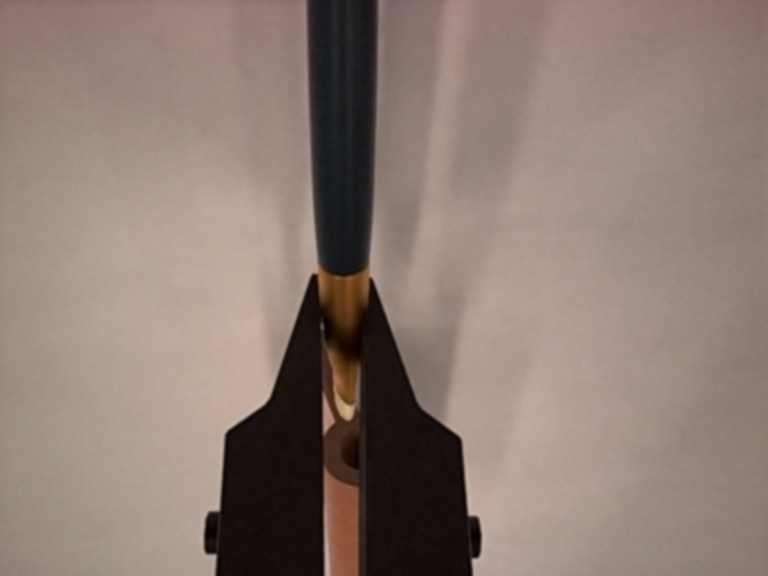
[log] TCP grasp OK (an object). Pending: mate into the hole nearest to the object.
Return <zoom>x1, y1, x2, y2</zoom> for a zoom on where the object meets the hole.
<zoom>230, 280, 440, 490</zoom>
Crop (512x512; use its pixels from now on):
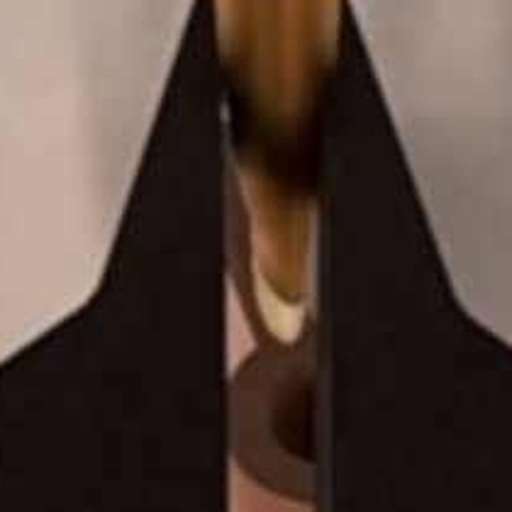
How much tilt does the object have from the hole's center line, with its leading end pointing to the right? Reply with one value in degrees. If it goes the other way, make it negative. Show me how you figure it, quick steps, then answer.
Leading end at [278, 327]
30 mm back along its center line: [277, 88]
If it were straight, that would be at [269, 79]
The difference has a component of 8.4 px to the right
At about 15.94 px/mm, that's 8.4 / 15.94 = 0.5 mm
Its back end leans asin(0.5 / 30) = 1° that way, so its leading end points to the left
Answer: -1
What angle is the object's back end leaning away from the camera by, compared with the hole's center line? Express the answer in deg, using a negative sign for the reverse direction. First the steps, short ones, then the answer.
If it were straight, the object would be seen about 31° from end-on
It's seen about 30° from end-on
Its back end leans 31 - 30 = 1° nearer to the camera, so its leading end points further from the camera
Answer: -1
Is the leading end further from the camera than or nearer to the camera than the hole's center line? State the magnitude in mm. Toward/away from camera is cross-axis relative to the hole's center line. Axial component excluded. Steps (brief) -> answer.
Leading end at [278, 327], hole at [323, 411]
Gap along the axis ≈ 5.4 mm
Pushed straight in, it lands at [280, 364]
Its miss has a component of 48.9 px further from the camera
Scale that way ≈ 11.78 px/mm
Offset = 48.9 / 11.78 = 4.2 mm
Answer: further, 4.2 mm
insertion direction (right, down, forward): [-0.02, 0.63, 0.78]
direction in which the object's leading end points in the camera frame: [-0.03, 0.61, 0.79]
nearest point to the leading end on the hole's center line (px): [322, 375]
